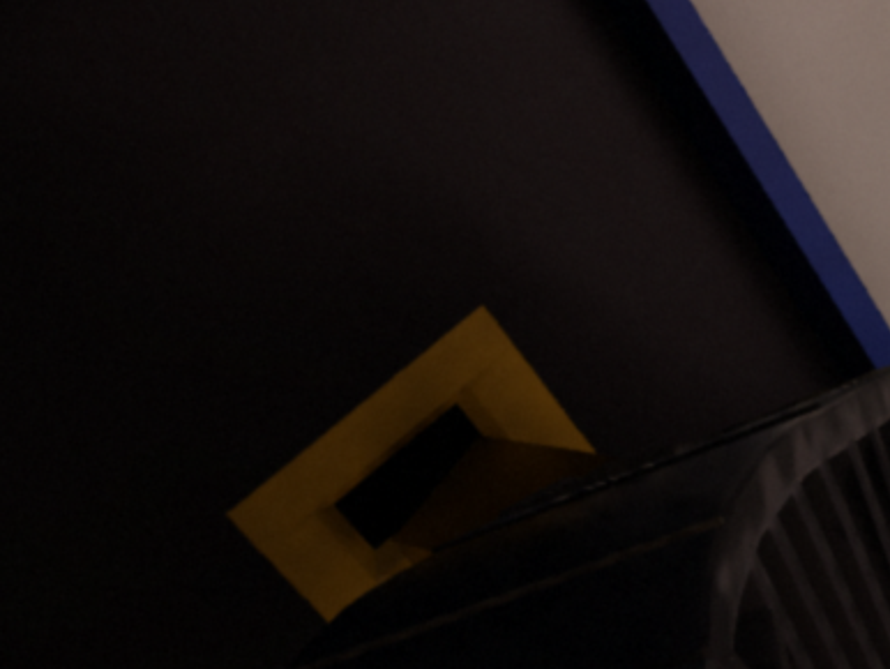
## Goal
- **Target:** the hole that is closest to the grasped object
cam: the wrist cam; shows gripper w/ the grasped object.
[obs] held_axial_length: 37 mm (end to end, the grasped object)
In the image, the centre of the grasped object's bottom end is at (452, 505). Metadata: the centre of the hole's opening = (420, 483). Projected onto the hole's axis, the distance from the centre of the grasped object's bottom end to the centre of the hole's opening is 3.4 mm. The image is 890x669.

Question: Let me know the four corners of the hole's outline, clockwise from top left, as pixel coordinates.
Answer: (321, 510), (464, 392), (515, 457), (377, 573)
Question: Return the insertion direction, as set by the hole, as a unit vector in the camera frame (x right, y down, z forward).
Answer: [-0.44, -0.28, 0.85]
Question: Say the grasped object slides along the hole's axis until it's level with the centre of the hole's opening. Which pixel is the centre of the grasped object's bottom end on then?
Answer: (438, 489)
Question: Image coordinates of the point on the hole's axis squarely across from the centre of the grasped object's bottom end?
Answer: (434, 499)
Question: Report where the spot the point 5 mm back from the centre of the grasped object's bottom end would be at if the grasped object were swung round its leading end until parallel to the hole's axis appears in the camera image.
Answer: (472, 530)
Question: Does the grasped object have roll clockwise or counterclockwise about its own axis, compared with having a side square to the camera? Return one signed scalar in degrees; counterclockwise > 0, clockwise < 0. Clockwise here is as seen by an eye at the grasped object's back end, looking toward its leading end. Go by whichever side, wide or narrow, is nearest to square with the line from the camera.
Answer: -33
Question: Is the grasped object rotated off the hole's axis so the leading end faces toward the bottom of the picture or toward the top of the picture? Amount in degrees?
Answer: Down, 13 degrees
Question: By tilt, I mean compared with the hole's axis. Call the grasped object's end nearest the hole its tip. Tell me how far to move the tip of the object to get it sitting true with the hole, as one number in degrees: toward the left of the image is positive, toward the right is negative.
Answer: -16°
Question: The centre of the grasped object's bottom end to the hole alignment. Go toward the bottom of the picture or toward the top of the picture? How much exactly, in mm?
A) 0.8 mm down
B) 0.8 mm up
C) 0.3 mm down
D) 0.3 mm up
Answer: B
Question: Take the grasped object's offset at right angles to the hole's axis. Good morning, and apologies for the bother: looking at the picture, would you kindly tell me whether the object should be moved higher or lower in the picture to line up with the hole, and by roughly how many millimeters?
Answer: Higher, by 0.8 mm
